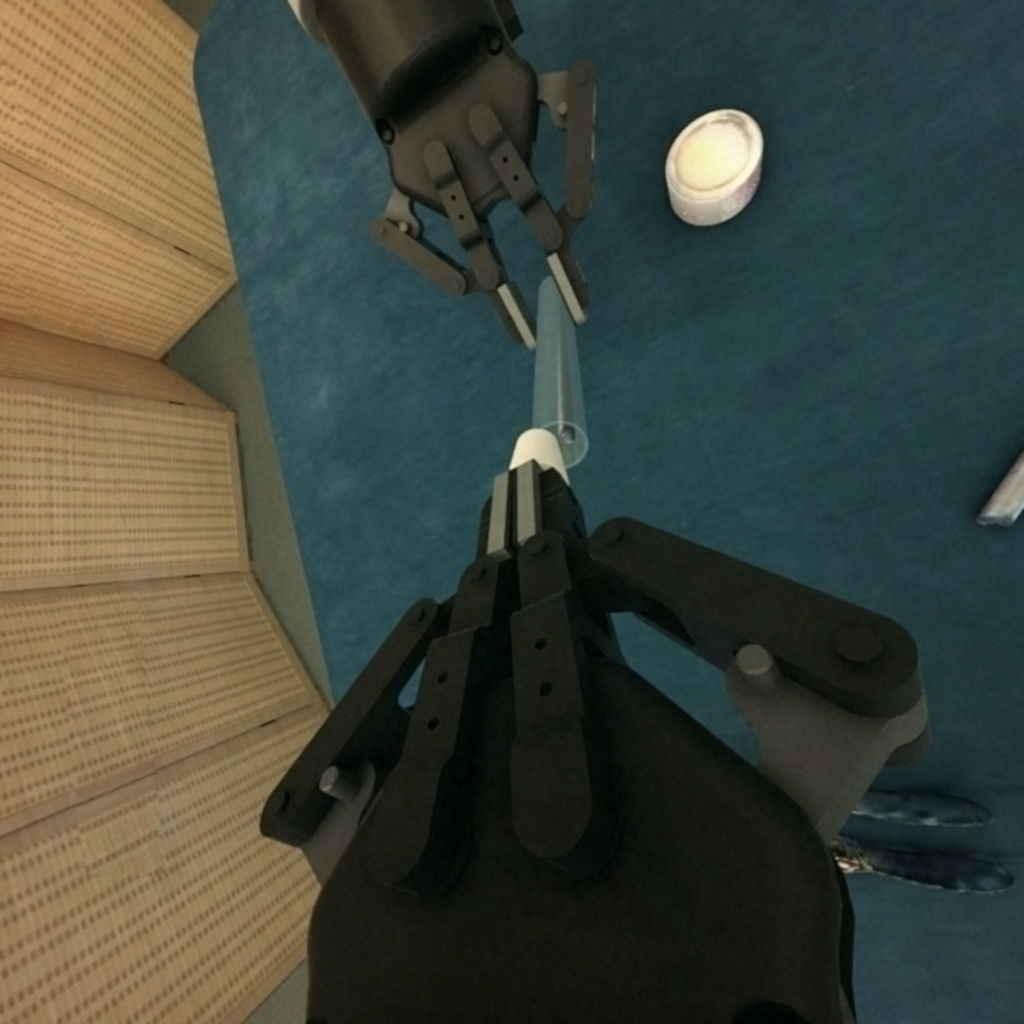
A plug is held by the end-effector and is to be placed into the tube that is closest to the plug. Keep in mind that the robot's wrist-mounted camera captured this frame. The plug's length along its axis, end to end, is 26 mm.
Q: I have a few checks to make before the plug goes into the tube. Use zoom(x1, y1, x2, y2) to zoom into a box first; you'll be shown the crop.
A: zoom(450, 370, 600, 520)
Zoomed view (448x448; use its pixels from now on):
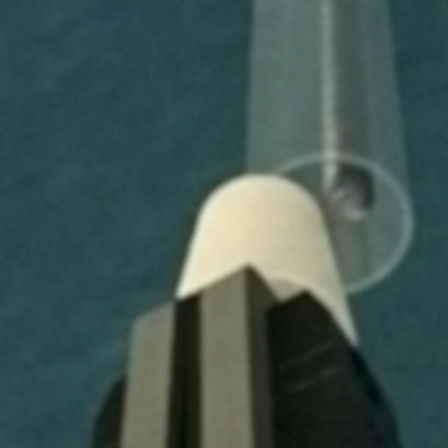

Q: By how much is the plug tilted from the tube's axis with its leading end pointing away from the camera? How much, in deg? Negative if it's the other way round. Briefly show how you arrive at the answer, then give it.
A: If it were straight, the plug would be seen about 32° from end-on
It's seen about 32° from end-on
Its tail end leans 32 - 32 = 0°
So: 0

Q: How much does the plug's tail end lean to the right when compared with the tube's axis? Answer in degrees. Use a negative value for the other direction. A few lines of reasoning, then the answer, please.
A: Leading end at [260, 226]
10 mm back along its center line: [260, 272]
If it were straight, that would be at [259, 272]
The difference has a component of 1.2 px to the right
At about 8.47 px/mm, that's 1.2 / 8.47 = 0.1 mm
Its tail end leans asin(0.1 / 10) = 1° that way, so its leading end points to the left
So: 1

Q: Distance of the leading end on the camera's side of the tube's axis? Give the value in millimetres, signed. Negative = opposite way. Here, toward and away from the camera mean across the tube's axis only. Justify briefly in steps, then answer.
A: Leading end at [260, 226], tube at [327, 228]
Gap along the axis ≈ 1.7 mm
Pushed straight in, it lands at [261, 219]
Its miss has a component of 10.3 px nearer to the camera
Scale that way ≈ 6.88 px/mm
Offset = 10.3 / 6.88 = 1.5 mm
So: 1.5

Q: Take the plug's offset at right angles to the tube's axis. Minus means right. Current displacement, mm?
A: 8.3 mm

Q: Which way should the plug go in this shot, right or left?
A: It should go right.
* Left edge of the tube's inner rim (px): [252, 230]
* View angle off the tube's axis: 32°
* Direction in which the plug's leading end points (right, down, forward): [0.04, -0.64, 0.76]
